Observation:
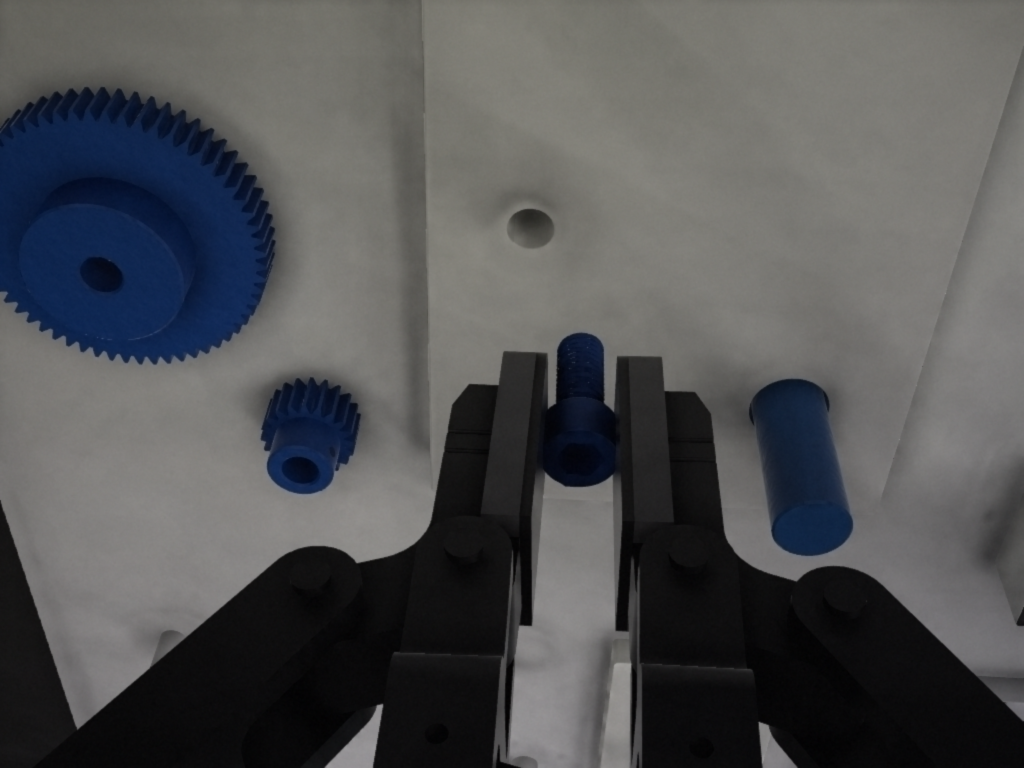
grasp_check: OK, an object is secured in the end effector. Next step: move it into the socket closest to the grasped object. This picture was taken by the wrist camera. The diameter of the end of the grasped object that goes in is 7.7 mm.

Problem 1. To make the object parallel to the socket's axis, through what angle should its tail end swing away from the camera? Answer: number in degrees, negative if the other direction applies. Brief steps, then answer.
If it were straight, the object would be seen about 38° from end-on
It's seen about 39° from end-on
Its tail end leans 39 - 38 = 1° further from the camera, so its leading end points nearer to the camera
Answer: -1
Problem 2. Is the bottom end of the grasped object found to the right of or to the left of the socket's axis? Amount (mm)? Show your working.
Leading end at [580, 349], socket at [530, 229]
Gap along the axis ≈ 41.1 mm
Pushed straight in, it lands at [581, 218]
Its miss has a component of 50.3 px to the right
Scale that way ≈ 5.16 px/mm
Offset = 50.3 / 5.16 = 9.7 mm
Answer: 9.7 mm right
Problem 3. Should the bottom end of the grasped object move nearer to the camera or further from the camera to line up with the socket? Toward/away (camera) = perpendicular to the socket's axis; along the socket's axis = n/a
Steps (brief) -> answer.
Leading end at [580, 349], socket at [530, 229]
Gap along the axis ≈ 41.1 mm
Pushed straight in, it lands at [581, 218]
Its miss has a component of 12.9 px nearer to the camera
Scale that way ≈ 4.4 px/mm
Offset = 12.9 / 4.4 = 2.9 mm
Answer: Further
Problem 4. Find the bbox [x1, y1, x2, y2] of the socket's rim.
[507, 209, 553, 249]
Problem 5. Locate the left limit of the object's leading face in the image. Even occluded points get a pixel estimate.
[556, 349]
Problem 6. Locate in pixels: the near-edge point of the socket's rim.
[530, 209]
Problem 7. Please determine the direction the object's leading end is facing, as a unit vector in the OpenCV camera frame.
[0.05, -0.65, 0.76]
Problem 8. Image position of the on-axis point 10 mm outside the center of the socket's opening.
[528, 258]
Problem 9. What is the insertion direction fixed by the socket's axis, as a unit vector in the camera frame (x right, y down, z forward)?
[0.05, -0.64, 0.77]
